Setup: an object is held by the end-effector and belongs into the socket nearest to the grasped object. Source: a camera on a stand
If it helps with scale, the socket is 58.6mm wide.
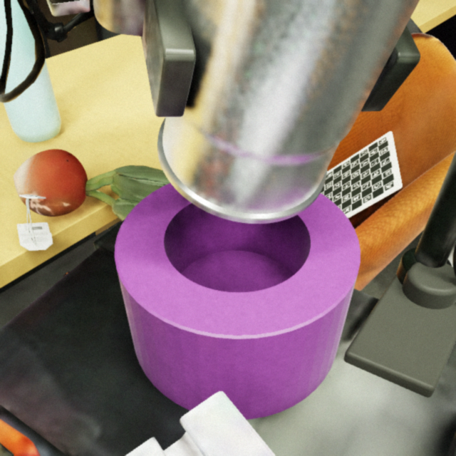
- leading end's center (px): (243, 152)
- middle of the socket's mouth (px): (237, 236)
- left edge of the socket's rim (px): (164, 235)
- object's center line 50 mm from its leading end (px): (286, 15)
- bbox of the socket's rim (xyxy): [163, 192, 310, 292]
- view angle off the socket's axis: 48 degrees
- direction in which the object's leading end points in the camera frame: [-0.19, 0.55, 0.81]
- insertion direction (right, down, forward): [0.00, 0.75, 0.66]
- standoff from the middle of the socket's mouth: 41.6 mm
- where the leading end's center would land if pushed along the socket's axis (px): (241, 243)
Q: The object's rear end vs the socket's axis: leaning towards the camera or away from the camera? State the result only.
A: towards
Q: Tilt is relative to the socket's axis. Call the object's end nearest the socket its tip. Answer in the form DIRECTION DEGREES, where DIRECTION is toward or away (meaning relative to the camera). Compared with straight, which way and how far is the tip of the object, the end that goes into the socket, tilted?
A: away 14
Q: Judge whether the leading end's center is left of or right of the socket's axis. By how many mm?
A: right, 1.7 mm
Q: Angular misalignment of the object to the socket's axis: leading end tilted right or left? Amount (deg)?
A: left, 11 degrees
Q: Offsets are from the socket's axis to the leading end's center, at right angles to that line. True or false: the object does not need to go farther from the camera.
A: False
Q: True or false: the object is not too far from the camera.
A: True
